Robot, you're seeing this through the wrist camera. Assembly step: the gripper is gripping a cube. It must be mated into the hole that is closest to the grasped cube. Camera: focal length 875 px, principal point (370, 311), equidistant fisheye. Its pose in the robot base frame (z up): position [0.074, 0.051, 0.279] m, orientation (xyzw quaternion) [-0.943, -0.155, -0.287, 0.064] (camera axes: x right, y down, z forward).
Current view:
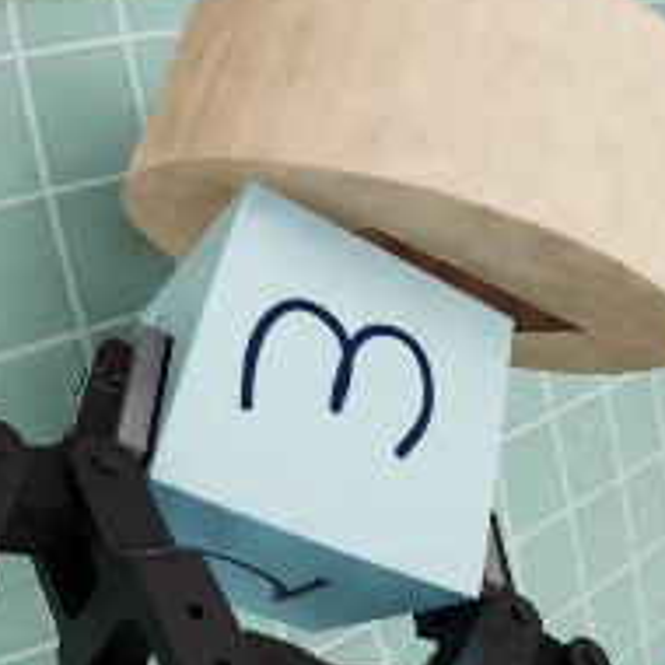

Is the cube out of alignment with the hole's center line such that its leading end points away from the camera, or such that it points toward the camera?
Away

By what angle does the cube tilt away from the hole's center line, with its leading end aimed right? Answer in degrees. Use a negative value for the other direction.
-2

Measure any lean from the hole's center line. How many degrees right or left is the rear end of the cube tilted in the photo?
2° right.

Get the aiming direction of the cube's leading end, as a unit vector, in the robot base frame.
[0.16, 0.93, -0.33]

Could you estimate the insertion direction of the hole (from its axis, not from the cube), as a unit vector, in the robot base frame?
[0.00, 1.00, 0.00]

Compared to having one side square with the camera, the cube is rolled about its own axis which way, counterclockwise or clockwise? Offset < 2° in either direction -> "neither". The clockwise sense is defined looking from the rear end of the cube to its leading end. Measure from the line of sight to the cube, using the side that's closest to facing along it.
Clockwise

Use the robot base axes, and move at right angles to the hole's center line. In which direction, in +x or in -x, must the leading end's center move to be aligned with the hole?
+x

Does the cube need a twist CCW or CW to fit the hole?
It needs an 8° twist CW.

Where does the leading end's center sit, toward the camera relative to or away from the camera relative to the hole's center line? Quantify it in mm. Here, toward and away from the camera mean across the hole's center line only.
Unclear from this view: somewhere between 28.0 mm toward and 12.0 mm toward. A closer look or another angle would help.
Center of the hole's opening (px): (402, 292)
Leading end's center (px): (313, 315)
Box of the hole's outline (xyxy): [233, 227, 587, 335]
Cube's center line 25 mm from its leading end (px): (290, 405)
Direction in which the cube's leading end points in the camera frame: [0.18, -0.82, 0.55]
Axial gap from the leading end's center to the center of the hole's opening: 15.4 mm
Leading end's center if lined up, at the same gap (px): (387, 347)
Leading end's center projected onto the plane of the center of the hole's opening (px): (330, 257)
